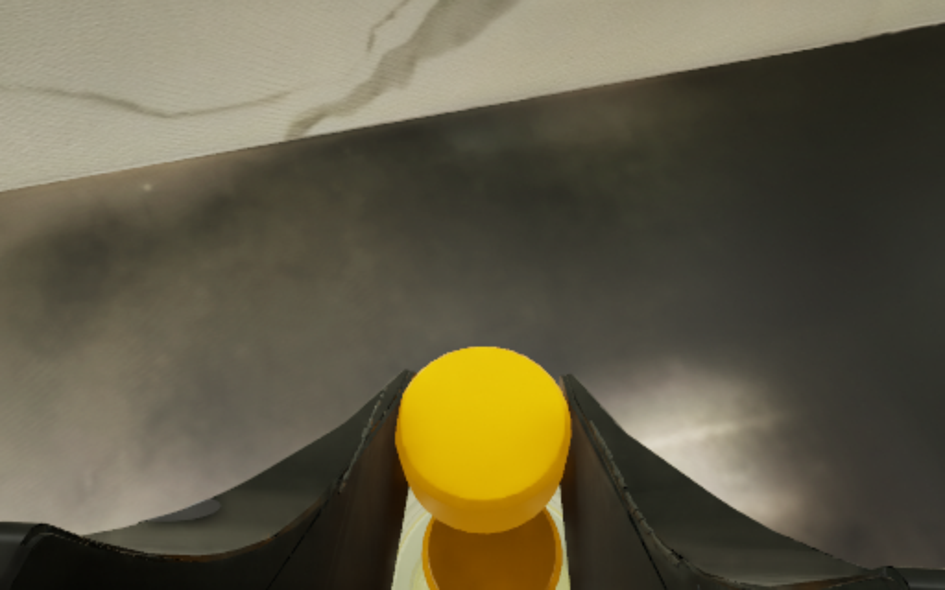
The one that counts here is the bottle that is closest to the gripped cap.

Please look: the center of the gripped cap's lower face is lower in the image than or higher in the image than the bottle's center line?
Higher
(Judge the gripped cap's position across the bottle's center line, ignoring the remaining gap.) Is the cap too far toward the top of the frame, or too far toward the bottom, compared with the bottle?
Too far toward the top
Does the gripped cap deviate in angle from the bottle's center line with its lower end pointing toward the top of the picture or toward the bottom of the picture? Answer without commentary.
Down
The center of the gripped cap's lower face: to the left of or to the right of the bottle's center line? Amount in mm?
Left, 1.5 mm
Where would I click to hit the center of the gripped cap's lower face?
(483, 451)
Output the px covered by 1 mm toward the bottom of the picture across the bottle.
5.1
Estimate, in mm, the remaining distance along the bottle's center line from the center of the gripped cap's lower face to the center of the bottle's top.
Can't tell exactly from nearly end-on: about 3 to 19 mm. A look from the side would help.
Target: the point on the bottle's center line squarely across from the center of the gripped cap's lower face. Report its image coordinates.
(492, 537)
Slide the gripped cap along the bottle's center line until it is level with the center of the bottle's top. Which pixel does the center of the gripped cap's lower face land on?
(484, 468)
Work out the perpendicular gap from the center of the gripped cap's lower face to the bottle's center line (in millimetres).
16.6 mm
